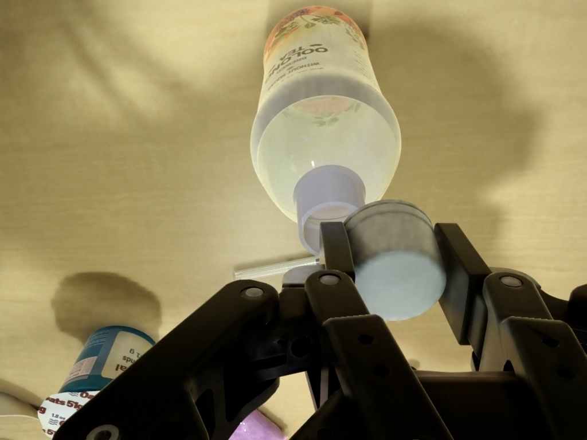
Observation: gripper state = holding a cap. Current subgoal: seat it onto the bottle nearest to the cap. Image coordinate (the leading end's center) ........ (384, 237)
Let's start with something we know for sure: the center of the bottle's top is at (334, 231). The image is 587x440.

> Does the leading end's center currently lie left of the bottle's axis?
no

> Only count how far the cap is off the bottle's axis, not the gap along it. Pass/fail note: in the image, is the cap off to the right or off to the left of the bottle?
Off to the right

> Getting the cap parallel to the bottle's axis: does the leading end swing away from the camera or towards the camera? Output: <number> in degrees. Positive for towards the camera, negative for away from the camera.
-0.7
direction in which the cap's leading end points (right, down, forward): [0.01, -0.58, 0.82]
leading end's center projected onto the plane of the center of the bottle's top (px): (381, 226)
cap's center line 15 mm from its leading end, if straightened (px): (391, 266)
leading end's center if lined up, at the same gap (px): (335, 243)
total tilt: 0.8°
